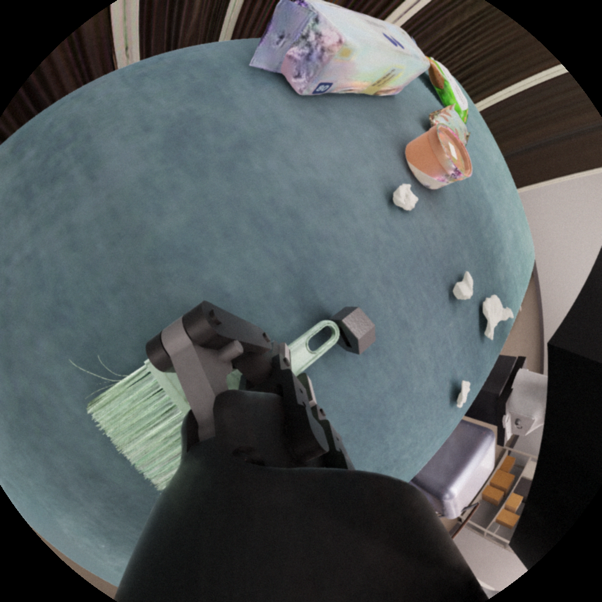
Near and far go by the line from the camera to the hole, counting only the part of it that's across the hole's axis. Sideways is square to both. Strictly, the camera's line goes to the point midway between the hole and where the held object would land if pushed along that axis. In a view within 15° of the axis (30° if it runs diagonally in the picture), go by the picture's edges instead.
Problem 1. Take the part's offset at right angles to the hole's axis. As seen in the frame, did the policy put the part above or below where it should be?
Above
